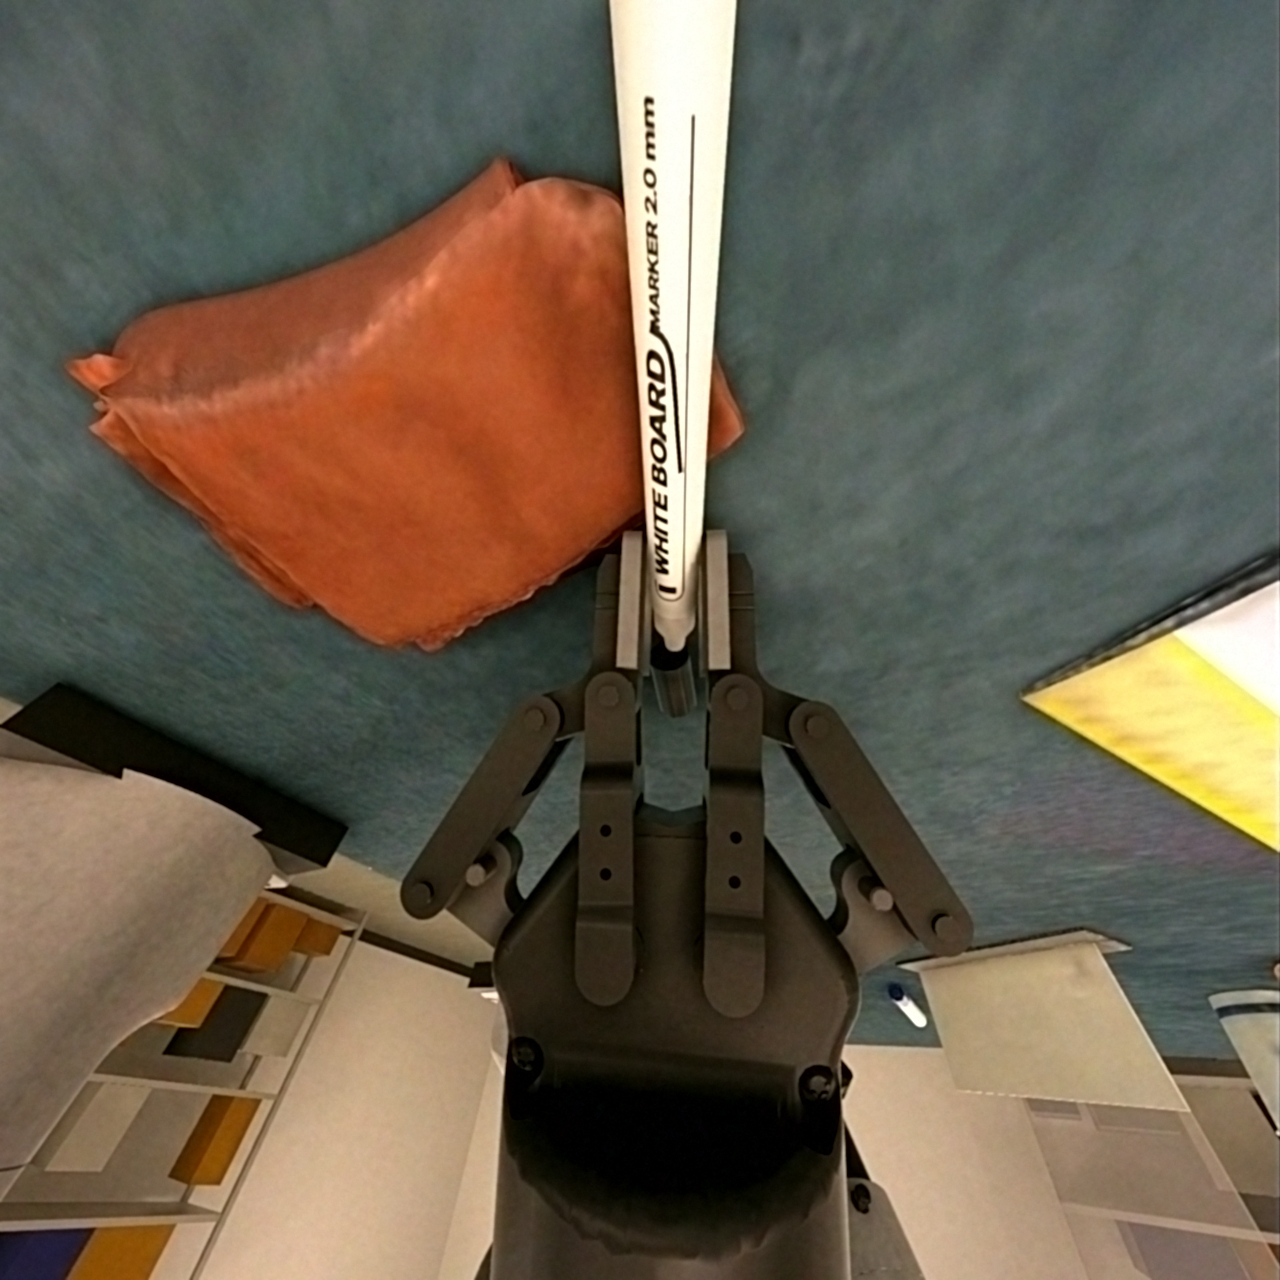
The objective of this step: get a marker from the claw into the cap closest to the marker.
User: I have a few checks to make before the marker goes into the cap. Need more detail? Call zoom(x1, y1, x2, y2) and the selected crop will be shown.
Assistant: zoom(640, 590, 760, 710)
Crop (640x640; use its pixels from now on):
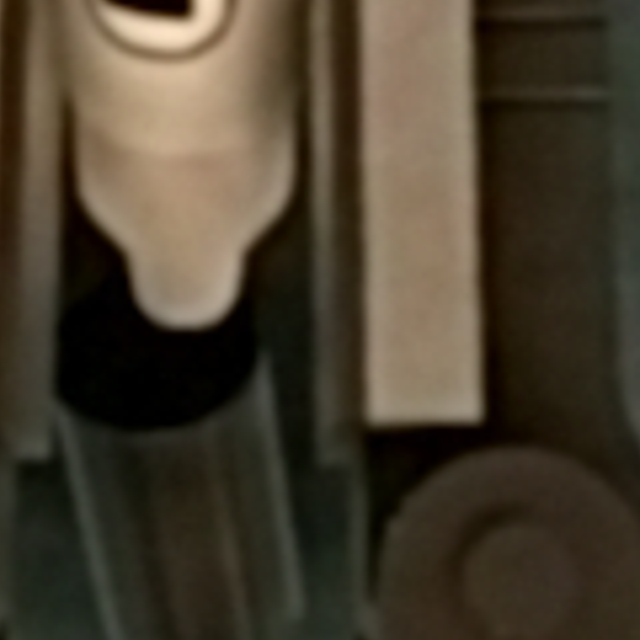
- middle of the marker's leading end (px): x=185, y=344
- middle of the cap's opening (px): x=152, y=347
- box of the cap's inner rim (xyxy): [57, 274, 249, 424]
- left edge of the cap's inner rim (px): x=57, y=365
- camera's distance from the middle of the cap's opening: 16.5 cm
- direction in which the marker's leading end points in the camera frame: [0.06, 0.64, 0.77]
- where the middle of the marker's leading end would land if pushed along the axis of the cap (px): x=191, y=377
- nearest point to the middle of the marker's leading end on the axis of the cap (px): x=146, y=315
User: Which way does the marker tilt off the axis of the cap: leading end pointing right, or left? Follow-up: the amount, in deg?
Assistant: 6° left
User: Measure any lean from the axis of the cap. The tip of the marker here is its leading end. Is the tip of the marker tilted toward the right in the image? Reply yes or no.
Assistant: no
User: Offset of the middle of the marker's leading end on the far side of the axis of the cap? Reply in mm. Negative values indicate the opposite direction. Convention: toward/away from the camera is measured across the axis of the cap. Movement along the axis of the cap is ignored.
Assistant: -3
